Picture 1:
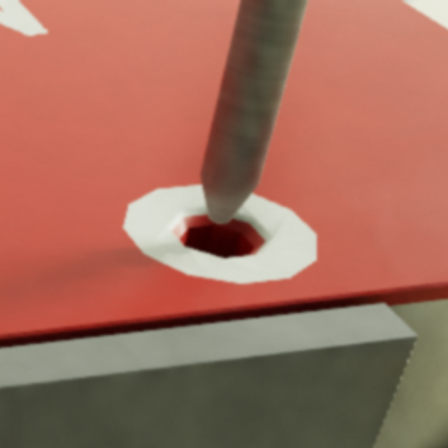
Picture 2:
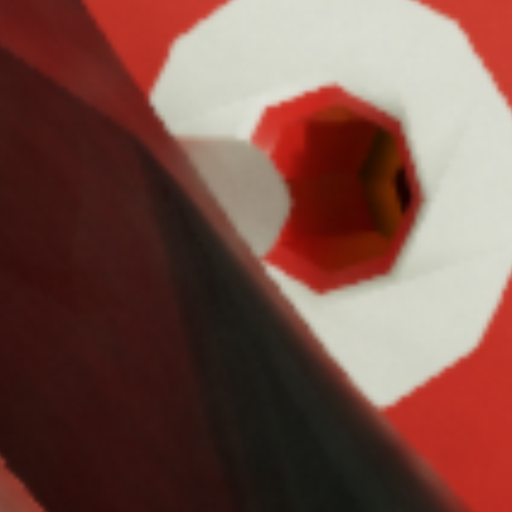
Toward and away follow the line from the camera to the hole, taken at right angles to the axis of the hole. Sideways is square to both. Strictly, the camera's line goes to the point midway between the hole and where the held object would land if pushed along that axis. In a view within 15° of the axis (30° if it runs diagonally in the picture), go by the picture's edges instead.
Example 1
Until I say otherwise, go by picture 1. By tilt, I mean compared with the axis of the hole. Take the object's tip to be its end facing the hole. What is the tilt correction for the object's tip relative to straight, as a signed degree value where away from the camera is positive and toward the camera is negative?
+1.5°
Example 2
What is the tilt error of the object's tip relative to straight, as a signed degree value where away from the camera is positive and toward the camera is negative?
-1.5°
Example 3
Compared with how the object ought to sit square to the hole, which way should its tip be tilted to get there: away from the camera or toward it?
Away from the camera
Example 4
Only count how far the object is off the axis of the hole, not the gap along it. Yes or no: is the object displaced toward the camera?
Yes
